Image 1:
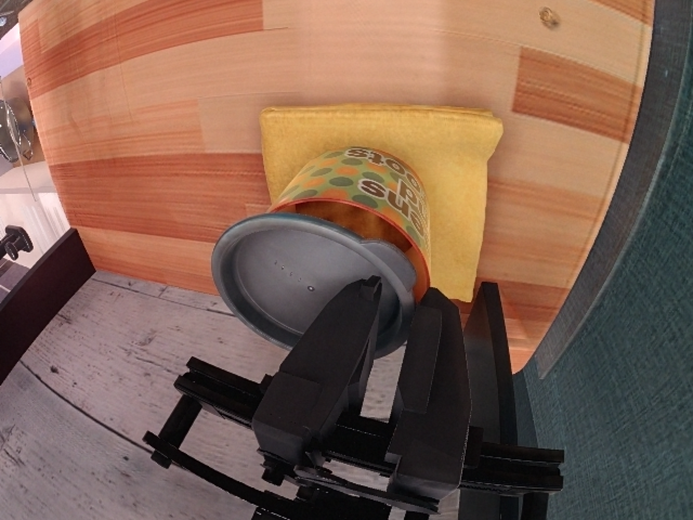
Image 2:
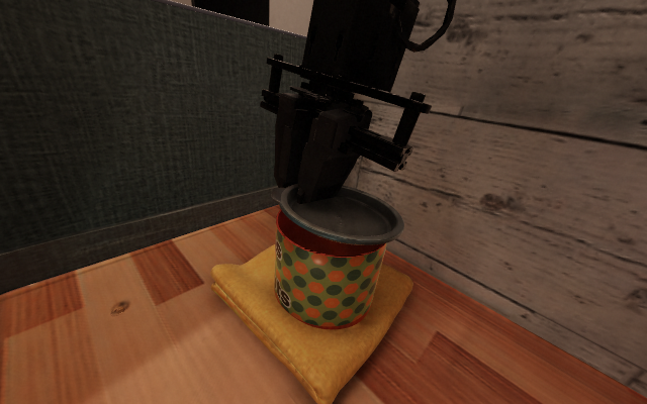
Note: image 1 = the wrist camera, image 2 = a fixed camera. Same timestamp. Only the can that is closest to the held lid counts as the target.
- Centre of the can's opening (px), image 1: [332, 284]
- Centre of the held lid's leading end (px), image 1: [312, 290]
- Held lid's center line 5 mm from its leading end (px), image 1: [308, 302]
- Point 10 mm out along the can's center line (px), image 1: [325, 306]
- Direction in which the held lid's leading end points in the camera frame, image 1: [0.23, -0.67, 0.71]
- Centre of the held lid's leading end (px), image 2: [339, 216]
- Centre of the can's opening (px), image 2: [333, 220]
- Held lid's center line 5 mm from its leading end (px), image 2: [341, 208]
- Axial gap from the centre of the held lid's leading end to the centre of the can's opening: 5.7 mm
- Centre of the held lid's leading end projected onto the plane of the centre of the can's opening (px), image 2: [338, 225]
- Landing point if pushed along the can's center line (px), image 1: [317, 279]
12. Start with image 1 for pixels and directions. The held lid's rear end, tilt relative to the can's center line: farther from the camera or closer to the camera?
Farther
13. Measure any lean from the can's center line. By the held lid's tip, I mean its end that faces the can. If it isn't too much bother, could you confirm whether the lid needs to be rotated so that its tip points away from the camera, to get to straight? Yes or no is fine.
Yes
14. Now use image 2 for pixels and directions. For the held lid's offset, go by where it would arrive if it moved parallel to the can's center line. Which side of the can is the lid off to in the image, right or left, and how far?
Right, 3.2 mm
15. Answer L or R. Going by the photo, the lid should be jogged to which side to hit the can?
L
